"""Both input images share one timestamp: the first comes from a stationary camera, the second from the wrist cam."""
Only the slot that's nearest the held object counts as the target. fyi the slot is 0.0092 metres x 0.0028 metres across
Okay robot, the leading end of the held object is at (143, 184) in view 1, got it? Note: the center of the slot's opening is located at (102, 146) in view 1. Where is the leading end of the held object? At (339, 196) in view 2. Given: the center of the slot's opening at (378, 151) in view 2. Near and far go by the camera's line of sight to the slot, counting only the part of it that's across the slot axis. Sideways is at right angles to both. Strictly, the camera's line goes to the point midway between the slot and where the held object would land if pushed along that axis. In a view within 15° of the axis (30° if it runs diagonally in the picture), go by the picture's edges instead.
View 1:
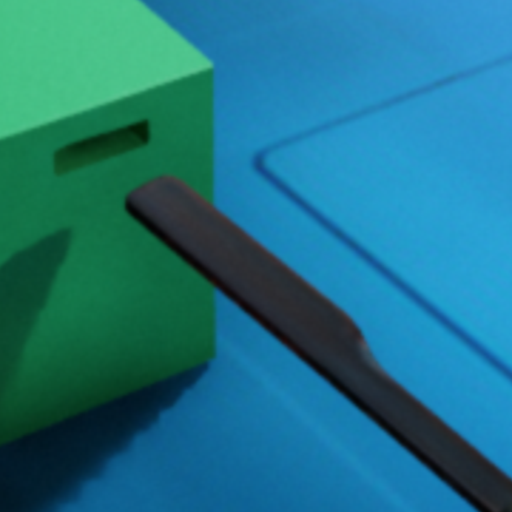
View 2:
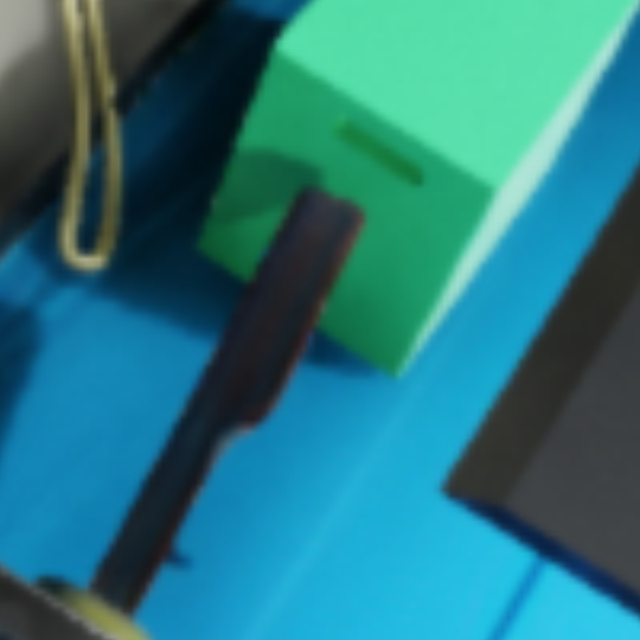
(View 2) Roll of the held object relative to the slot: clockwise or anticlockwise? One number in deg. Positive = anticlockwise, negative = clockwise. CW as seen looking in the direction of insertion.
-11
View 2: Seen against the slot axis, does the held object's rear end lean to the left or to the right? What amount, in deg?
8 degrees right
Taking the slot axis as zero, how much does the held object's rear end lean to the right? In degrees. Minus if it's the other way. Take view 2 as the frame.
8
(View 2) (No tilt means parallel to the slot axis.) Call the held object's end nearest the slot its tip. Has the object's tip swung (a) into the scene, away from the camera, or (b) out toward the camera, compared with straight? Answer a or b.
b
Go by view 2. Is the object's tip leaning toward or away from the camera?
It's leaning toward the camera.
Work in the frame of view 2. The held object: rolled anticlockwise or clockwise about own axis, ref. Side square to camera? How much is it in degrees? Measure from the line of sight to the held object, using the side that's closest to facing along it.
Can't tell exactly from this view: probably between 28 degrees clockwise and 0 degrees. I'd look again from closer, or from another side.
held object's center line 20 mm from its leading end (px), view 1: (301, 327)
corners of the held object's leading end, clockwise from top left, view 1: (115, 187), (173, 171), (170, 181), (113, 198)
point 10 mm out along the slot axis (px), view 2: (322, 220)
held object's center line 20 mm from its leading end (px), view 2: (236, 374)
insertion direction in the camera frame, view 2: [0.51, -0.51, 0.70]
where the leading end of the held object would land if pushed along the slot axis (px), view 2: (378, 148)
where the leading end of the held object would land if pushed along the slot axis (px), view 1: (100, 143)
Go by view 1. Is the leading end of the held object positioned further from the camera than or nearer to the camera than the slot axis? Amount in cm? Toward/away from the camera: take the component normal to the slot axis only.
0.0 cm
